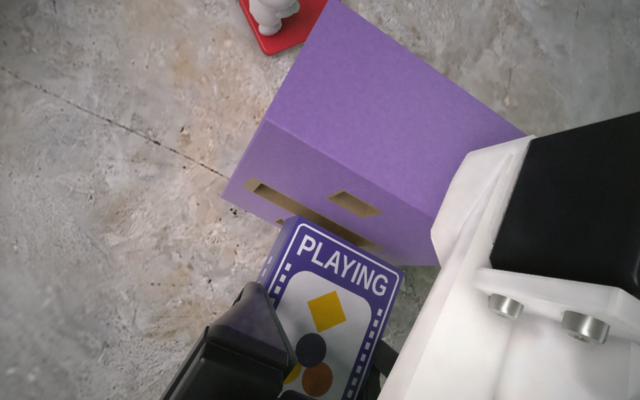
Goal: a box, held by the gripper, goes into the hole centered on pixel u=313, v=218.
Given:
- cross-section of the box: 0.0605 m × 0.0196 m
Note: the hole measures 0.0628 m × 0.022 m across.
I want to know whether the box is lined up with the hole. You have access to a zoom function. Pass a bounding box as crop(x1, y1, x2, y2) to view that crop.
crop(190, 100, 490, 400)
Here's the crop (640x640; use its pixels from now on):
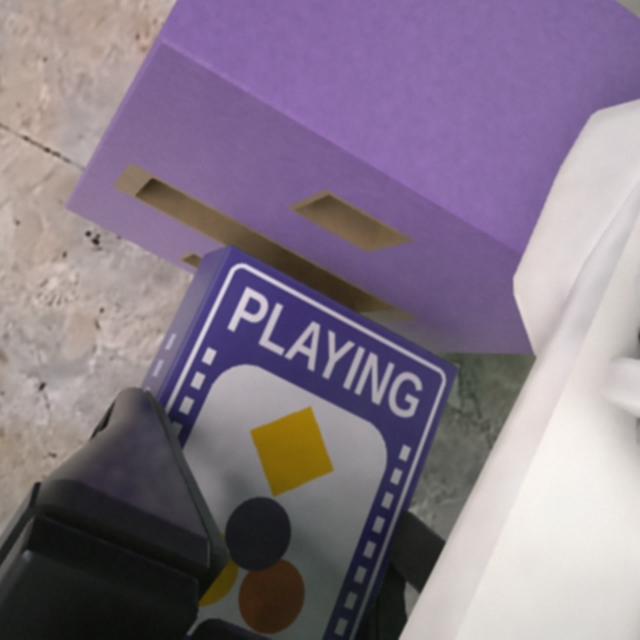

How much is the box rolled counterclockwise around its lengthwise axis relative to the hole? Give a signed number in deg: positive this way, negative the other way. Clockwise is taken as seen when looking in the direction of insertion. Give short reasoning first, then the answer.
Across its leading end, its midline runs from (216,247) to (436,365)
Matched to the hole, that would run from (216,248) to (438,365)
So it's rolled about 1° clockwise
Answer: -1

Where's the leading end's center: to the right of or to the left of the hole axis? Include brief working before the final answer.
Leading end at (331,309), hole at (263,251)
Gap along the axis ≈ 6.1 mm
Pushed straight in, it lands at (341,285)
Its miss has a component of 84.9 px right
Scale that way ≈ 4.34 px/mm
Offset = 84.9 / 4.34 = 19.6 mm
Answer: Right

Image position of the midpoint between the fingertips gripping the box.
(255,477)

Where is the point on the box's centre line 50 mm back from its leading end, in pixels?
(240,526)

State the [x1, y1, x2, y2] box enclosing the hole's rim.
[134, 177, 396, 313]

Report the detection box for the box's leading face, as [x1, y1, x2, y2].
[204, 242, 460, 367]

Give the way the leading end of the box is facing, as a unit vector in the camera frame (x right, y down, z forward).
[0.40, -0.87, 0.30]

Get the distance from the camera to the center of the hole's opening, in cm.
18.0 cm

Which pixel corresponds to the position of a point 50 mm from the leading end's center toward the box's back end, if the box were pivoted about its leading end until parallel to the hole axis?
(240,526)
